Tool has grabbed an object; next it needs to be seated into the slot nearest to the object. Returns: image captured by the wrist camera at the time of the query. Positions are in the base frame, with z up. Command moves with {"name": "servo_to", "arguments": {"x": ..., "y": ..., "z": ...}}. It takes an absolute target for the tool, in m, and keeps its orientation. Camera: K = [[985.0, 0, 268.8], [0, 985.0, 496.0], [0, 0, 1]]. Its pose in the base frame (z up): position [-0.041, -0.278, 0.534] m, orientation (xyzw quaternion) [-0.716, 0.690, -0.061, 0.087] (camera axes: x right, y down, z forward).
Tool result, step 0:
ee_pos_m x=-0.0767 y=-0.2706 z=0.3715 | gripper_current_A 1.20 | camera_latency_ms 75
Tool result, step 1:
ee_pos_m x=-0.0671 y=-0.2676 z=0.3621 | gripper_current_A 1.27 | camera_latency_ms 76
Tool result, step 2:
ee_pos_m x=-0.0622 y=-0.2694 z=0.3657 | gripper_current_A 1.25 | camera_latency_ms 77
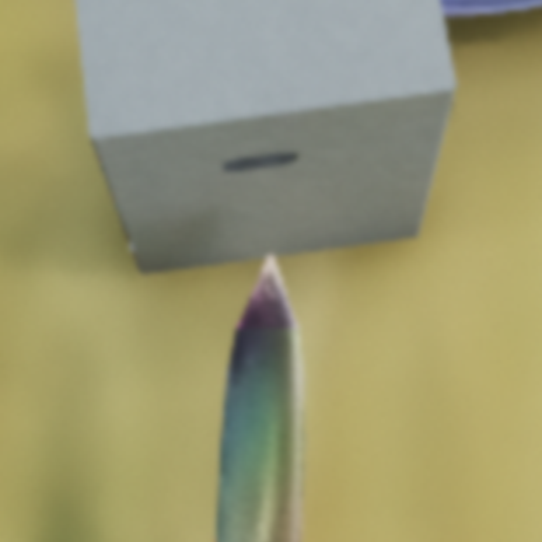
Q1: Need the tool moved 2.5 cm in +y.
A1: {"name": "servo_to", "arguments": {"x": -0.0622, "y": -0.2444, "z": 0.3657}}

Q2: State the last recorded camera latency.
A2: 77 ms

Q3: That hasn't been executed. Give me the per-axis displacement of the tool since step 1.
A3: x=0.0049 y=-0.0018 z=0.0036
